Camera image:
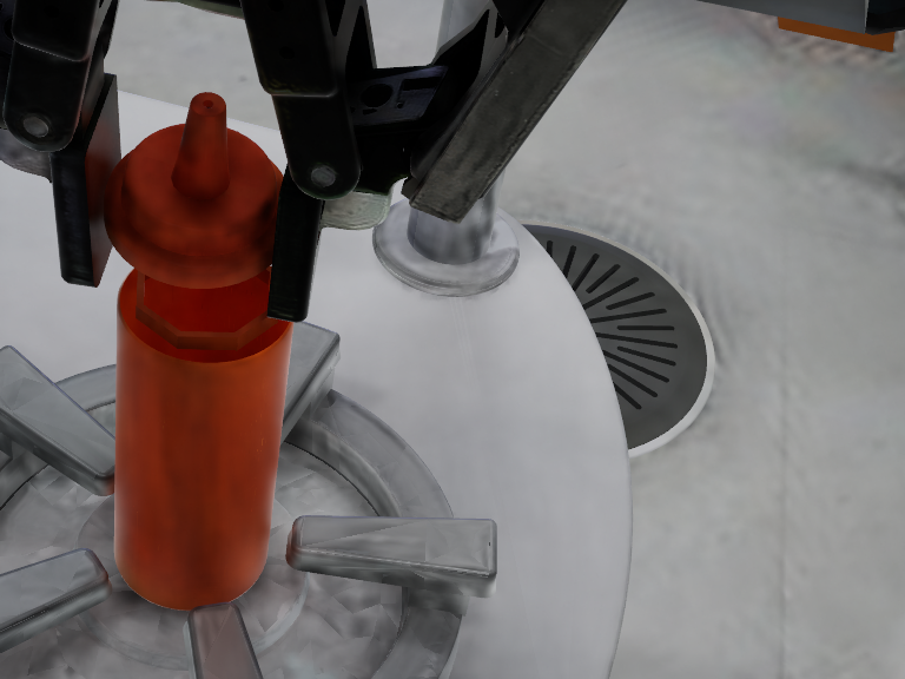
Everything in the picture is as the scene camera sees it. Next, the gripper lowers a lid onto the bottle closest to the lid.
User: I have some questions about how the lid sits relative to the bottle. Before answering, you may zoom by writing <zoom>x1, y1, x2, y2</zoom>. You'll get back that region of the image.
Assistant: <zoom>0, 0, 450, 450</zoom>
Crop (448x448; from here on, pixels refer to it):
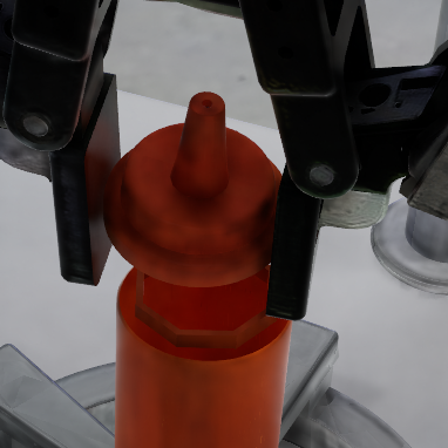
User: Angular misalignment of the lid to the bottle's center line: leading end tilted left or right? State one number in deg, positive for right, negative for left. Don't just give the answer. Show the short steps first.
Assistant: Leading end at (197, 216)
30 mm back along its center line: (200, 107)
If it were straight, that would be at (201, 89)
The difference has a component of 0.6 px left
At about 5.71 px/mm, that's 0.6 / 5.71 = 0.1 mm
Its top leans asin(0.1 / 30) = 0° that way
So: 0
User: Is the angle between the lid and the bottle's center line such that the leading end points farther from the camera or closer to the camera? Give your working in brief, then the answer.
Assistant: If it were straight, the lid would be seen about 49° from end-on
It's seen about 40° from end-on
Its top leans 49 - 40 = 9° closer to the camera, so its leading end points farther from the camera
So: farther
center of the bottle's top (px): (206, 286)
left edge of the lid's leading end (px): (103, 212)
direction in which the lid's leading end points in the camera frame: [-0.14, 0.58, 0.80]
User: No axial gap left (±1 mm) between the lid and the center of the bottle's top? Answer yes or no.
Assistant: no
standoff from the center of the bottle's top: 18.1 mm
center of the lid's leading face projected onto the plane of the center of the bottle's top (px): (195, 285)
